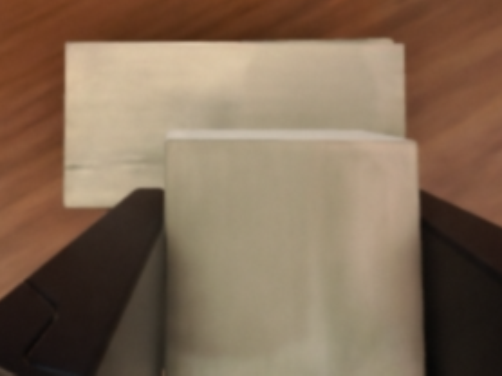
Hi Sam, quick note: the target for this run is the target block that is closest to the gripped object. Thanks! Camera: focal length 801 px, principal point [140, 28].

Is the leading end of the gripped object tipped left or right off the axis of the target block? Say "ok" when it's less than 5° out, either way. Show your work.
Leading end at [265, 228]
20 mm back along its center line: [282, 253]
If it were straight, that would be at [290, 258]
The difference has a component of 8.1 px left
At about 8.0 px/mm, that's 8.1 / 8.0 = 1.0 mm
Its tail end leans asin(1.0 / 20) = 3° that way, so its leading end points right
=> ok
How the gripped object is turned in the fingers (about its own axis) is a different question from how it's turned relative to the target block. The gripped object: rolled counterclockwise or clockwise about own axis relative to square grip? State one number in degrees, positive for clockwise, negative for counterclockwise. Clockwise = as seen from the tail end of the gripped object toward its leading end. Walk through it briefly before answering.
Across its leading end, its midline runs from [166, 227] to [365, 229]
Square in the fingers, that would run from [166, 227] to [365, 228]
So it's rolled about 0°
=> 0
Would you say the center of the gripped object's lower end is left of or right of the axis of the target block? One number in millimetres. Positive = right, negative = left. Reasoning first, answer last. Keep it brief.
Leading end at [265, 228], target block at [235, 125]
Gap along the axis ≈ 20.5 mm
Pushed straight on, it lands at [246, 206]
Its miss has a component of 10.6 px right
Scale that way ≈ 5.69 px/mm
Offset = 10.6 / 5.69 = 1.9 mm
=> 1.9
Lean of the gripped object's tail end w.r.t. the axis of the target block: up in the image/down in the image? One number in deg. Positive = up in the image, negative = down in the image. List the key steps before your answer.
Leading end at [265, 228]
20 mm back along its center line: [282, 253]
If it were straight, that would be at [290, 258]
The difference has a component of 5.0 px up in the image
At about 8.14 px/mm, that's 5.0 / 8.14 = 0.6 mm
Its tail end leans asin(0.6 / 20) = 2° that way, so its leading end points down in the image
=> 2
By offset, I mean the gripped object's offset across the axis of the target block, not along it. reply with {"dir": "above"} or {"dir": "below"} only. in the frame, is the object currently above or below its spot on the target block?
{"dir": "below"}
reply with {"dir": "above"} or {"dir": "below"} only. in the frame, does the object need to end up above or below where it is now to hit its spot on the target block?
{"dir": "above"}
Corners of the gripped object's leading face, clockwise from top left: [166, 129], [363, 129], [367, 330], [166, 328]
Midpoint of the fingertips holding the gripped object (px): [265, 226]
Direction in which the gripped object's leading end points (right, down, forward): [0.05, 0.09, 0.99]
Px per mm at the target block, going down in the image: 5.7
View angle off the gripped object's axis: 11°
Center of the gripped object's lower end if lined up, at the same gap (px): [252, 133]
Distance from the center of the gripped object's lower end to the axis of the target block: 14.2 mm
